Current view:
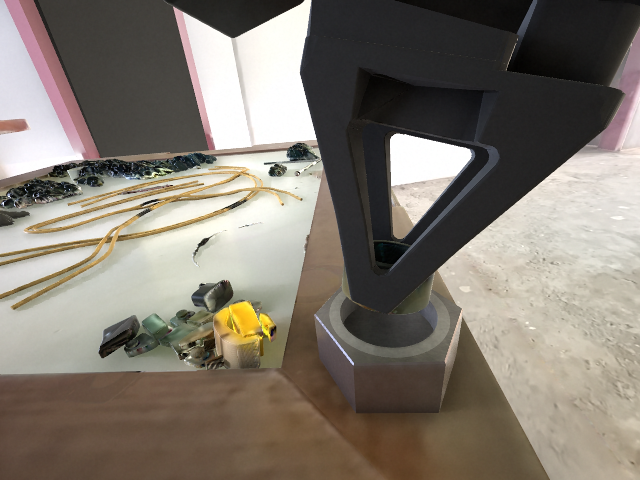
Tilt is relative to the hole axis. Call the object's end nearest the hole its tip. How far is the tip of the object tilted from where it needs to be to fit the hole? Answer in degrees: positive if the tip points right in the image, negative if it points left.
-7.1°
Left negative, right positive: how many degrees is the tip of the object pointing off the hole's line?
-7.1°
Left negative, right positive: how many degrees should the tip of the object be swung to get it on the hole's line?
7.1°
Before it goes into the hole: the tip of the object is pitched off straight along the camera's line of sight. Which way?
Toward the lens
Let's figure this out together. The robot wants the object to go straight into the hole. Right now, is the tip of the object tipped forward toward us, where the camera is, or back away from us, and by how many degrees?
Forward toward us, 10.2 degrees.
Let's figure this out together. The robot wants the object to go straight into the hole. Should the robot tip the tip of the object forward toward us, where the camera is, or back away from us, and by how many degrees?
Back away from us, 10.2 degrees.
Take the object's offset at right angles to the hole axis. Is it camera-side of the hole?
No.
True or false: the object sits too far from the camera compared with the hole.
True
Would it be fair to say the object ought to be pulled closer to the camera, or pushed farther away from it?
pulled
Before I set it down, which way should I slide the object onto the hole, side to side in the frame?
Right
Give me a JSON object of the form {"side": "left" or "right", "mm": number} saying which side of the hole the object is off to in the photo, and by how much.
{"side": "left", "mm": 1}
